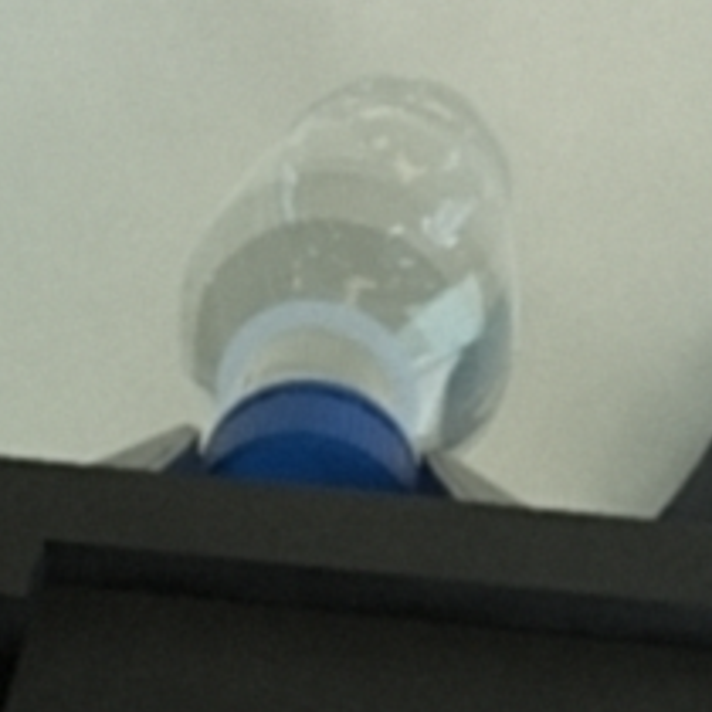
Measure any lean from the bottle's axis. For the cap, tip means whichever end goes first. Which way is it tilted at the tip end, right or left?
left
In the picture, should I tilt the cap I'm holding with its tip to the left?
No
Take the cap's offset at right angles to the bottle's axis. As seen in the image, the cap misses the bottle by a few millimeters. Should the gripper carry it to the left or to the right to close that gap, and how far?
To the left, 3 mm
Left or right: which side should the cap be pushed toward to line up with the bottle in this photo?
left
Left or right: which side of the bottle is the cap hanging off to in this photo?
right
